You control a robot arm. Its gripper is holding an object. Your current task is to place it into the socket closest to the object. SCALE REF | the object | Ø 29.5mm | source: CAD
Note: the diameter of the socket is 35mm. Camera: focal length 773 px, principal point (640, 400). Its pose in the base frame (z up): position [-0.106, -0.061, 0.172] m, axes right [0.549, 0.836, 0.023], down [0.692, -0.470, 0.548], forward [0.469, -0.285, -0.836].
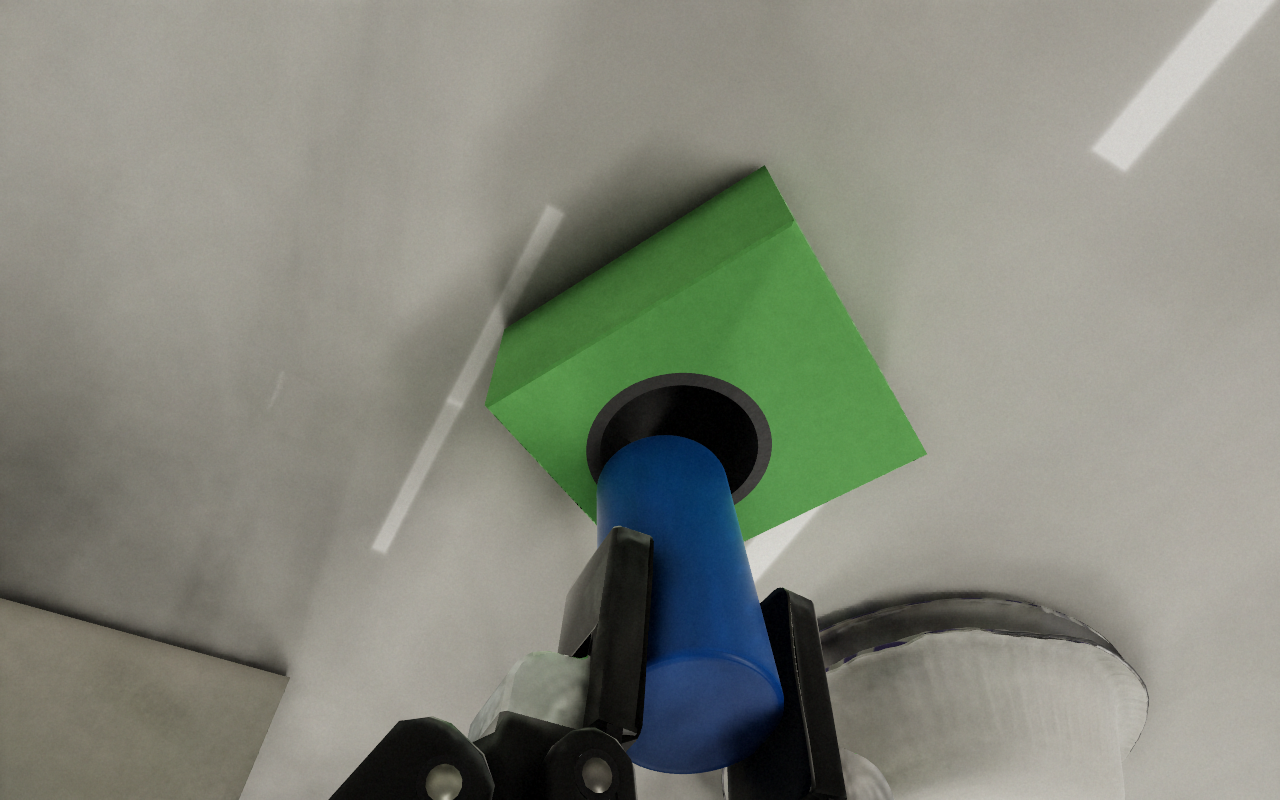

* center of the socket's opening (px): (679, 452)
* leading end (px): (662, 488)
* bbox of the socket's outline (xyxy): [600, 385, 758, 512]
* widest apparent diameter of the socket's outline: 158 px
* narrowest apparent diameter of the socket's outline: 126 px
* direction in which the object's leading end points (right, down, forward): [-0.05, -0.50, 0.87]
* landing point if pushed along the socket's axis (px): (661, 483)

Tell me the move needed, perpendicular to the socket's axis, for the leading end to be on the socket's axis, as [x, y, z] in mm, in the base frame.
[-5.3, 8.0, 0.0]

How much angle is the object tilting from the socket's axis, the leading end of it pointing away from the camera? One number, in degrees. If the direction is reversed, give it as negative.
3

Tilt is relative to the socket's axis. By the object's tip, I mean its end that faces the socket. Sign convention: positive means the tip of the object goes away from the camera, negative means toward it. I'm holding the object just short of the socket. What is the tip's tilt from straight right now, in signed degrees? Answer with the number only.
3

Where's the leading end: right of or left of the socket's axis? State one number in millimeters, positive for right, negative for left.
-4.5

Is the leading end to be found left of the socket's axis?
yes

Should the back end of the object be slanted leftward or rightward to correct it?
It should be slanted leftward.

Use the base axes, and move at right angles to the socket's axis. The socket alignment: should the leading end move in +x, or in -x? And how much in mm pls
5.3 mm -x

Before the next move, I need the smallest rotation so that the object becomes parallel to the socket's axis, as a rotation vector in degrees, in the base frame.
[3, 2, 0]

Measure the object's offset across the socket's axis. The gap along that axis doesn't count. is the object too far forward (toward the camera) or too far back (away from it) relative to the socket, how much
too far back, 8.5 mm

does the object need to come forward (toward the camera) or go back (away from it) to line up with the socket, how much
forward, 8.5 mm

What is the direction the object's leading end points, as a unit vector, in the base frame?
[0.03, -0.06, -1.00]
